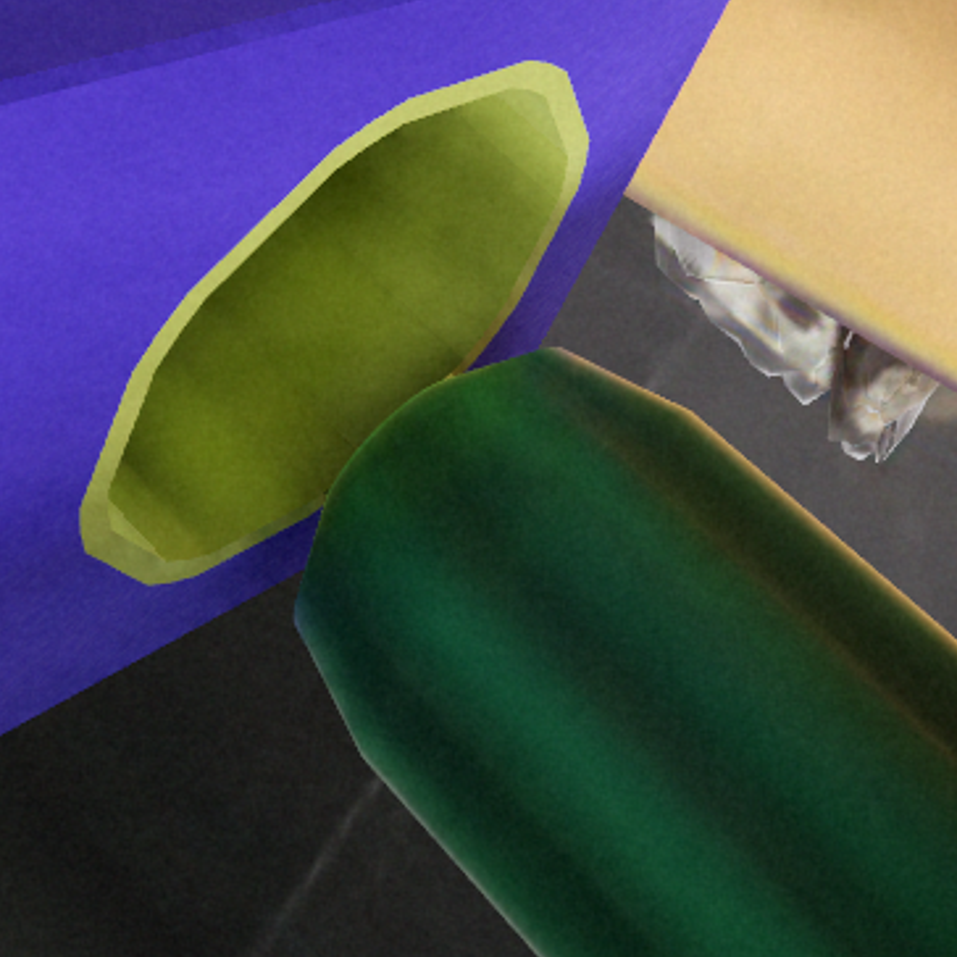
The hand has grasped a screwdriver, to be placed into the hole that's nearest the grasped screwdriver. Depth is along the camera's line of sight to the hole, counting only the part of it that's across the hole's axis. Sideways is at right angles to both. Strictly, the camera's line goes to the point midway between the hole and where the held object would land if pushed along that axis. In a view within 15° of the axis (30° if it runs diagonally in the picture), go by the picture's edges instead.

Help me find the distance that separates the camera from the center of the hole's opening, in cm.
9.1 cm
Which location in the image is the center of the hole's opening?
(352, 333)
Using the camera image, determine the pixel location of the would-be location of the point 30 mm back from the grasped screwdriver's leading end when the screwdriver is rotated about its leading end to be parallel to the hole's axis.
(854, 902)
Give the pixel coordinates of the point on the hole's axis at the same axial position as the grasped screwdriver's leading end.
(376, 355)
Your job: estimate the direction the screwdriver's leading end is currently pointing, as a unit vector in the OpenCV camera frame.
[-0.69, -0.63, 0.36]
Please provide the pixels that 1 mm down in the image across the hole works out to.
22.2
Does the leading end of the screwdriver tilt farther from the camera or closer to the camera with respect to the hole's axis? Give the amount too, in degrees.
closer, 1 degree
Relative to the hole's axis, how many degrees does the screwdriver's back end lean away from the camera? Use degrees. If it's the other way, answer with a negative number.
1
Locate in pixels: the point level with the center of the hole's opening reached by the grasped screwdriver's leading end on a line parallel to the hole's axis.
(375, 431)
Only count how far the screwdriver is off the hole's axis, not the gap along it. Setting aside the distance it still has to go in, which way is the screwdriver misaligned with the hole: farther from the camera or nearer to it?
Farther
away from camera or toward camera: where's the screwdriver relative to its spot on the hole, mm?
away from camera, 11 mm
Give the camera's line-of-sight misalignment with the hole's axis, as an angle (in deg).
68 degrees
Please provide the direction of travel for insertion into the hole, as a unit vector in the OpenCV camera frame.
[-0.69, -0.62, 0.38]
